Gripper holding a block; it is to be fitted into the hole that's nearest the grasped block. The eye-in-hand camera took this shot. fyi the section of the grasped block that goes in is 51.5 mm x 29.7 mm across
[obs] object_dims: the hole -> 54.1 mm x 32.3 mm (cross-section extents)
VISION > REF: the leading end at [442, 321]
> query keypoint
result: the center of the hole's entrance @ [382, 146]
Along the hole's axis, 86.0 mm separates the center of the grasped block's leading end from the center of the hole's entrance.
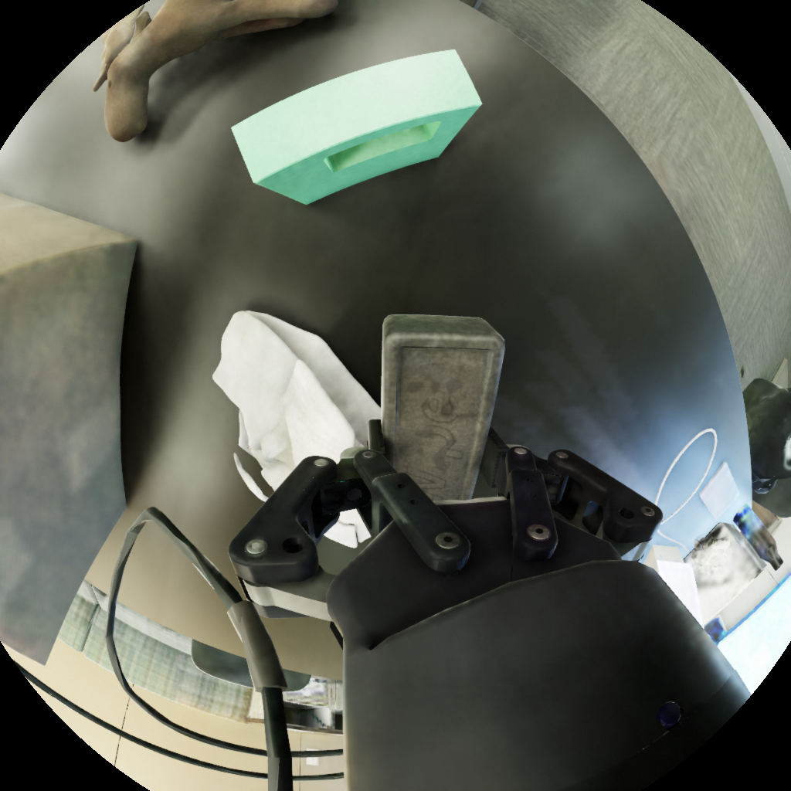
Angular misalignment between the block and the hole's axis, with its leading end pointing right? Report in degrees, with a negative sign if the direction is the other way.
22

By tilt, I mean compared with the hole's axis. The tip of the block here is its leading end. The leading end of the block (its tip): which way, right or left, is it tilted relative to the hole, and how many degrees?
Right, 22°

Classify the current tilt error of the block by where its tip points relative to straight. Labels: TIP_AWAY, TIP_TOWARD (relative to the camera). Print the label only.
TIP_AWAY

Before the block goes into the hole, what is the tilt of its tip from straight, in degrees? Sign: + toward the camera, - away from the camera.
-2°

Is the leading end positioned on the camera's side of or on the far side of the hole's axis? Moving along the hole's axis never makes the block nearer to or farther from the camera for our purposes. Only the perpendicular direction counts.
Camera's side

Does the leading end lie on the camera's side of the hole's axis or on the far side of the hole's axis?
Camera's side

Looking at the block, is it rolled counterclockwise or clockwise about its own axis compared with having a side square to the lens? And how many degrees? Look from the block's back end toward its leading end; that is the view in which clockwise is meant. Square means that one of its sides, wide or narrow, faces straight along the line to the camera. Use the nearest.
13 degrees clockwise
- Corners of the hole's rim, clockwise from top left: [322, 159], [442, 119], [430, 140], [332, 173]
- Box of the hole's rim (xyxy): [322, 119, 442, 173]
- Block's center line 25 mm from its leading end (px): [437, 374]
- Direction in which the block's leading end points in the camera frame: [0.03, -0.88, -0.48]
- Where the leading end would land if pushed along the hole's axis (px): [370, 134]
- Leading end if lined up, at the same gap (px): [443, 306]
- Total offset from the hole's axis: 24 mm
